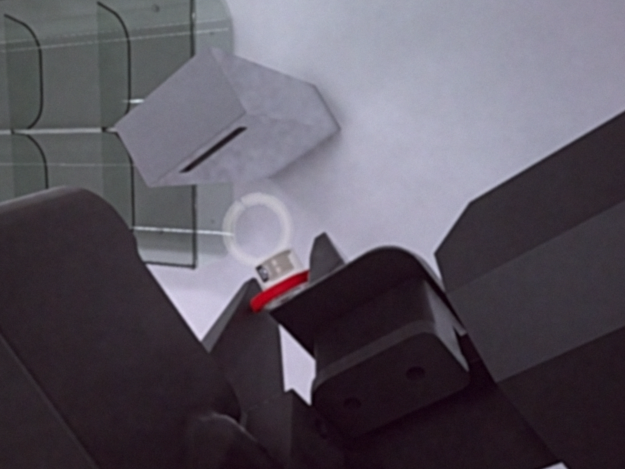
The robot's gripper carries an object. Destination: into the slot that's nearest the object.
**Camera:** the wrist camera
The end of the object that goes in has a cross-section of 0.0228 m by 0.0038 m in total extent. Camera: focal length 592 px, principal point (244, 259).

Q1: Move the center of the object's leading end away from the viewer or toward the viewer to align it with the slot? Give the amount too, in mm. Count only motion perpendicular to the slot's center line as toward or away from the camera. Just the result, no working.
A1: 0.0 mm
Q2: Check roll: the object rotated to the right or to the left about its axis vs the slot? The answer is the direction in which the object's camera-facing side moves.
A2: Right
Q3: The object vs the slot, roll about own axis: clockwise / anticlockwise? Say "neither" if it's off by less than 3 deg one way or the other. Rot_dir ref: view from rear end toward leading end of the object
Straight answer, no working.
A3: Clockwise
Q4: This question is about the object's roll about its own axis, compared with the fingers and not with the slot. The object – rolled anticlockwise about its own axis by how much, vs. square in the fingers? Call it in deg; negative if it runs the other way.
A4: -5
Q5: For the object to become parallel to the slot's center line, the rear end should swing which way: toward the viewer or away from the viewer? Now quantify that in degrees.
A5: Away, 7 deg
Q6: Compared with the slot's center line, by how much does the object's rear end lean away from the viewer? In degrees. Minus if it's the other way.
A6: -7
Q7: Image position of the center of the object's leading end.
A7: (240, 199)
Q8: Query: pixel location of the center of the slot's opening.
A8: (212, 150)
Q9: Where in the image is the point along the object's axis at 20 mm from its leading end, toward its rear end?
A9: (270, 254)
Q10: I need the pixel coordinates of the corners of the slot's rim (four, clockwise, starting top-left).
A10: (176, 173), (239, 126), (249, 127), (188, 172)
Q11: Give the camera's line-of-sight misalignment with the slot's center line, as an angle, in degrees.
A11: 74 deg
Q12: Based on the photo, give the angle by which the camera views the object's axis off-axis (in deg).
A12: 73 deg
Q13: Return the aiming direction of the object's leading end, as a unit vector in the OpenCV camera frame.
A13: [-0.47, -0.86, 0.20]
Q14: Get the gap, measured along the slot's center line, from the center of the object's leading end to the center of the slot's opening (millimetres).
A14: 18.0 mm
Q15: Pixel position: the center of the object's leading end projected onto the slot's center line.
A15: (240, 199)
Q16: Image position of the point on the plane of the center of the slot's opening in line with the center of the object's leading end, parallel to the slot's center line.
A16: (212, 150)
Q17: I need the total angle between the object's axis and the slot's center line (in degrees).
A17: 7 deg
